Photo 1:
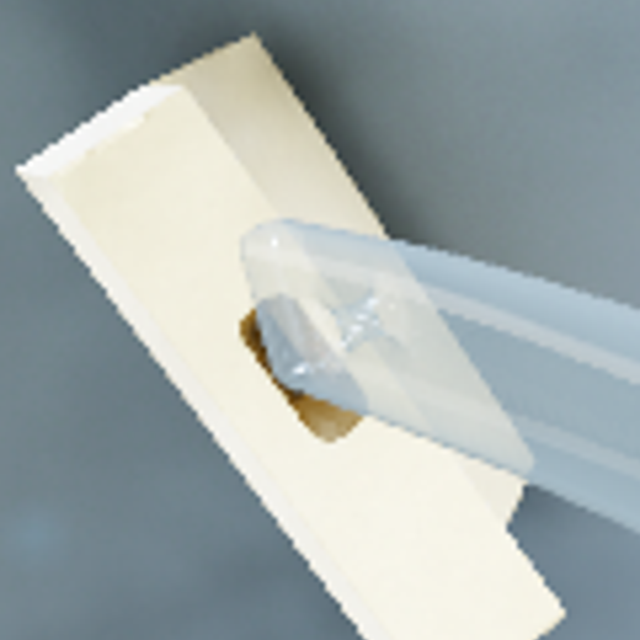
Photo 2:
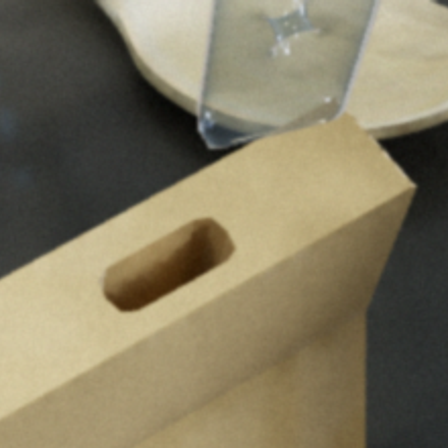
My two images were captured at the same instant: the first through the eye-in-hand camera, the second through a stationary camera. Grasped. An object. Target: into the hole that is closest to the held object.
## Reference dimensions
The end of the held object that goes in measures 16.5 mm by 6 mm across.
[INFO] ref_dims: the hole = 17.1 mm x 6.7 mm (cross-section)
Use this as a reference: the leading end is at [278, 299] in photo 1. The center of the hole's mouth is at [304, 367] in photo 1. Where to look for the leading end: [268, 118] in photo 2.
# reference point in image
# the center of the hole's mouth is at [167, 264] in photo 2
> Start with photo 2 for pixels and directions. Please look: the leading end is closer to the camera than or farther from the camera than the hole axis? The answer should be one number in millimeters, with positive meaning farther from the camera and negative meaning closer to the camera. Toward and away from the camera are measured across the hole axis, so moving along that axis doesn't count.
8
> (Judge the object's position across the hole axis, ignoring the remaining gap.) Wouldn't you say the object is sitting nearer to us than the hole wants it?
No
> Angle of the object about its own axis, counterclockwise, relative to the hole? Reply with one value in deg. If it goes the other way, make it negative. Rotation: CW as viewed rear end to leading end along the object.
-18
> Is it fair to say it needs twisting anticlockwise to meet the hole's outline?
Yes
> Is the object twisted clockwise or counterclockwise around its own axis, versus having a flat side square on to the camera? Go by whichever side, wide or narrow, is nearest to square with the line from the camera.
Counterclockwise
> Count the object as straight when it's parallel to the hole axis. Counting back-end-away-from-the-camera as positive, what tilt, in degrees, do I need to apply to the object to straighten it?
8 degrees
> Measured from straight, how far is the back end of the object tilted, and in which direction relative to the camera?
8°, toward the camera
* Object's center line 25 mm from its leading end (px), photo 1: [377, 324]
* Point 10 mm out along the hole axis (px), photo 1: [325, 377]
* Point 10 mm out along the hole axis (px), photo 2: [175, 218]
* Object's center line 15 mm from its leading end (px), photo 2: [287, 49]
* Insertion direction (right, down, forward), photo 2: [0.02, 0.46, 0.89]
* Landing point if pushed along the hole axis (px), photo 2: [243, 218]
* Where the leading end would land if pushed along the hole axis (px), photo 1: [239, 285]
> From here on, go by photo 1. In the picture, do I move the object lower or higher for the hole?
Move it lower in the picture.
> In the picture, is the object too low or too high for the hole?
It's too high in the picture.
